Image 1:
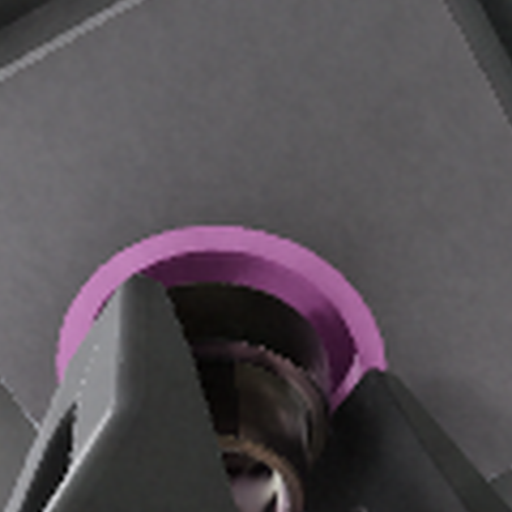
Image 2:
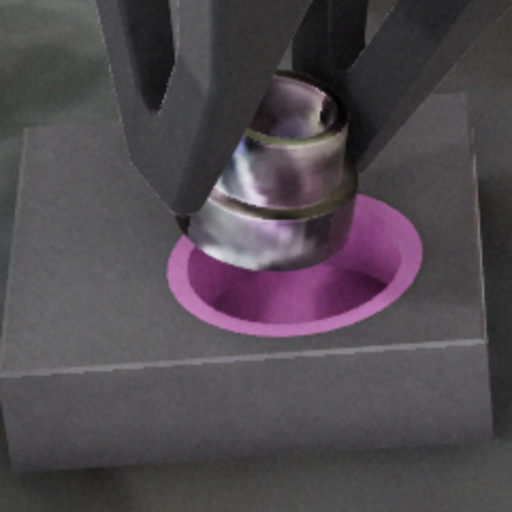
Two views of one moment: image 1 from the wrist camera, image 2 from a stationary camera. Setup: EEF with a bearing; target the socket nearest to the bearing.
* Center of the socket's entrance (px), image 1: (220, 375)
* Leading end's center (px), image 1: (208, 371)
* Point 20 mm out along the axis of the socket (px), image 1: (204, 477)
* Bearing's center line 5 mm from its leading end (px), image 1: (209, 404)
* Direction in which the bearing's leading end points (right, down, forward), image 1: [0.01, -0.69, 0.72]
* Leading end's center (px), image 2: (261, 219)
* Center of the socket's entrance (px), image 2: (294, 260)
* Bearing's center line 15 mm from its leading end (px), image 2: (276, 130)
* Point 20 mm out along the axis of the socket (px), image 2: (280, 139)
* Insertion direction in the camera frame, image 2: [0.14, 0.82, 0.55]
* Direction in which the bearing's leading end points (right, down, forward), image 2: [-0.09, 0.81, 0.58]
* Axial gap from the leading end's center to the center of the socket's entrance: 6 mm
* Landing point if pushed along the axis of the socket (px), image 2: (266, 256)
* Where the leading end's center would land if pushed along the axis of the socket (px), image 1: (213, 341)
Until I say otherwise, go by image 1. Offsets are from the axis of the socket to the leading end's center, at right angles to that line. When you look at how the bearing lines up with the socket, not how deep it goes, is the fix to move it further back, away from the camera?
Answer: Yes
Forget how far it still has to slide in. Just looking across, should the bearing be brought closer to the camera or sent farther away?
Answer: farther away
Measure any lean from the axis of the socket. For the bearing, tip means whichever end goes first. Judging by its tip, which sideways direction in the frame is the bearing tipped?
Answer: Left
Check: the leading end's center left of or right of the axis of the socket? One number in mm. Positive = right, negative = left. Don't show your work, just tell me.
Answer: -1
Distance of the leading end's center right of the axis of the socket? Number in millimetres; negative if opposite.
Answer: -1
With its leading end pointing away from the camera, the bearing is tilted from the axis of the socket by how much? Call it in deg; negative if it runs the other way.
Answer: -11
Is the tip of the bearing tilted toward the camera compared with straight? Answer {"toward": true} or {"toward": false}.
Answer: {"toward": true}
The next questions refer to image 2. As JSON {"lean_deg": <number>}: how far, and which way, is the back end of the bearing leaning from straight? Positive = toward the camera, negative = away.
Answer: {"lean_deg": 2}
